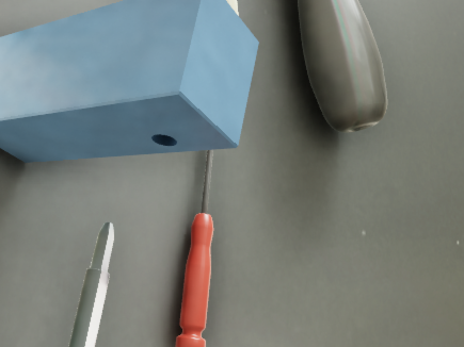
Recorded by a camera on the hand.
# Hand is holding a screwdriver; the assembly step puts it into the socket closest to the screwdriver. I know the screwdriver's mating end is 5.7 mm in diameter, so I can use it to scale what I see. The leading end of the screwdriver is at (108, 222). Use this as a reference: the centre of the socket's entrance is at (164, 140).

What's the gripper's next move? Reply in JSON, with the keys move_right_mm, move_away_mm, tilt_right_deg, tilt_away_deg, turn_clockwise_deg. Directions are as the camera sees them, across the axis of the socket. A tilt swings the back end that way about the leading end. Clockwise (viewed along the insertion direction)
{"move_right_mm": 8.3, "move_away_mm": -1.8, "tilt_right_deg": -2, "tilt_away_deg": 5, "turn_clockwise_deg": 0}
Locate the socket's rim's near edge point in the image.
(165, 135)
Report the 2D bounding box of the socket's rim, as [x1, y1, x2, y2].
[151, 134, 176, 146]
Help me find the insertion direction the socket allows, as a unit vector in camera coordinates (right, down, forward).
[0.24, -0.93, 0.27]
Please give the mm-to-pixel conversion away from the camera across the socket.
1.6
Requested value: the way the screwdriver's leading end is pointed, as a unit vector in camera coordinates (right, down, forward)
[0.21, -0.91, 0.36]
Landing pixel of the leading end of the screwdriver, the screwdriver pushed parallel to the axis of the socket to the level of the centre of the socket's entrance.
(131, 135)
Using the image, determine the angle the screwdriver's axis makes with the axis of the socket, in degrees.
5.8°
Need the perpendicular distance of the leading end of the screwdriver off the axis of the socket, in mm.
9 mm
